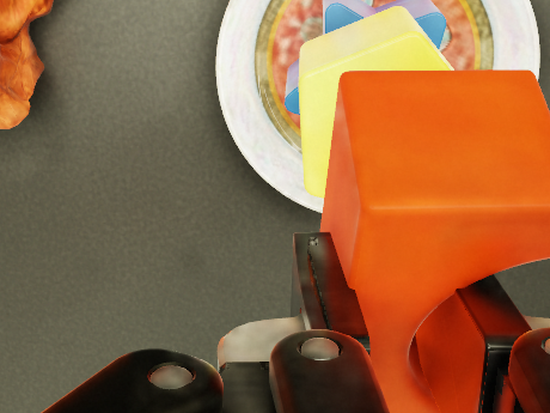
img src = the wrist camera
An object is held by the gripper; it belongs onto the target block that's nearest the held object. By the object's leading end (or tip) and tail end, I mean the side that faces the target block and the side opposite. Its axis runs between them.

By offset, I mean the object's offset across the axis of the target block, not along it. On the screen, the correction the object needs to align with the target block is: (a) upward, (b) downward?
(a) upward
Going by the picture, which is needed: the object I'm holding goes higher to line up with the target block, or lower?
higher
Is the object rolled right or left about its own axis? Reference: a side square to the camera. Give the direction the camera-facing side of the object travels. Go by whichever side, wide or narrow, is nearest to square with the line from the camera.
right
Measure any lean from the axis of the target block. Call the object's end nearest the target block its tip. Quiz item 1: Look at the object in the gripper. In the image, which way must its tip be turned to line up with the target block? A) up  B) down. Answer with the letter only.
B
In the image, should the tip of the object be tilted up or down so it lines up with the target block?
down
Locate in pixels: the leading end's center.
(407, 211)
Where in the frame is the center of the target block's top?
(387, 131)
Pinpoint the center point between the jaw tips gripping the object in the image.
(376, 286)
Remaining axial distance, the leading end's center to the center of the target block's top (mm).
Unclear when looking along the axis: probably 34 to 58 mm. A look from the side would help.
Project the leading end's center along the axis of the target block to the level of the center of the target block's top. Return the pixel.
(391, 145)
